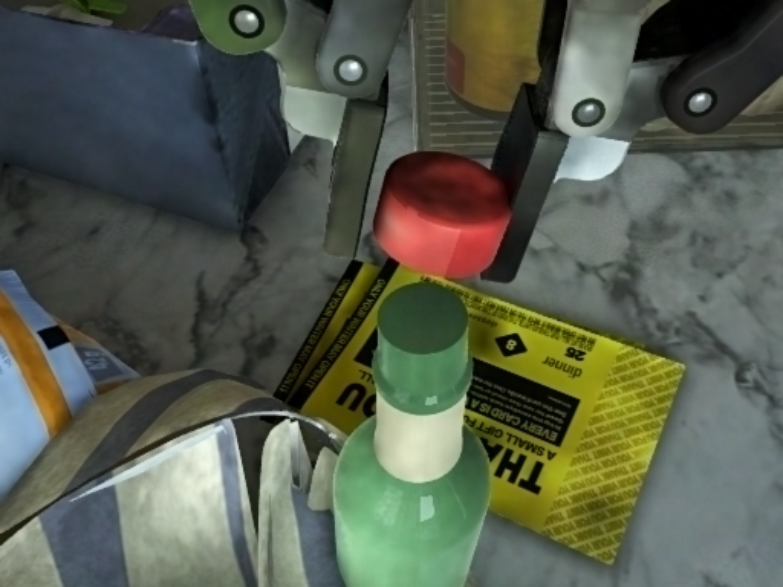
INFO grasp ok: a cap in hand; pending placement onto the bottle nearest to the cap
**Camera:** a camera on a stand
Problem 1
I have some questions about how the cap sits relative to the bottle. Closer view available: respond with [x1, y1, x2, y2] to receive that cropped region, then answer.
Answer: [320, 110, 620, 410]
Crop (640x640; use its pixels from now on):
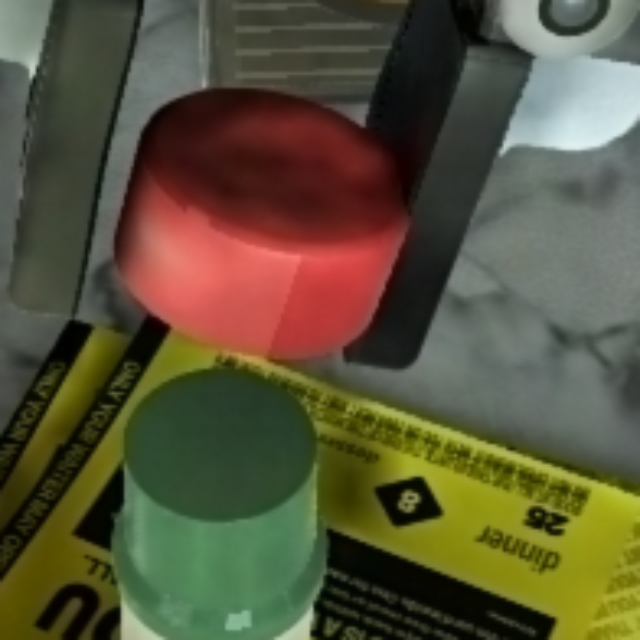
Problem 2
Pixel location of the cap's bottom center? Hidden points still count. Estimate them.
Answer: [245, 269]
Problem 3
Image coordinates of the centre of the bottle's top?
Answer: [220, 441]
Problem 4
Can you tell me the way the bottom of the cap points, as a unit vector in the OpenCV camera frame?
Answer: [-0.21, 0.72, 0.67]
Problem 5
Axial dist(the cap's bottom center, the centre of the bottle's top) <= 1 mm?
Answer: No
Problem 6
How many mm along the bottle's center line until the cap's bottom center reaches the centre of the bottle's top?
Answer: 24 mm
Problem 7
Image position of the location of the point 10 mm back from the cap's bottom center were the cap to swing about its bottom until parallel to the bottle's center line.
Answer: [245, 195]
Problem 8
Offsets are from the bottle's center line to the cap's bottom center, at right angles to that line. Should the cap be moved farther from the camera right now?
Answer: No
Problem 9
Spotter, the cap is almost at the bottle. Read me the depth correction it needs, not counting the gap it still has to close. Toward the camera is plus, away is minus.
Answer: +3 mm
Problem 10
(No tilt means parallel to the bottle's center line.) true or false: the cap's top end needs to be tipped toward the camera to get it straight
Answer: true
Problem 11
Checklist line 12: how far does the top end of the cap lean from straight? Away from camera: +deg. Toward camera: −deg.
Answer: 8.2°
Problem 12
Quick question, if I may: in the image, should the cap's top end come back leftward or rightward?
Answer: It should come back 14.0° leftward.
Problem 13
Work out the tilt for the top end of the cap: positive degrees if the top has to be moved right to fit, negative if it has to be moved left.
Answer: -14.0°
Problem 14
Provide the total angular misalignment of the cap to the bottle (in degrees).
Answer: 16.2 degrees
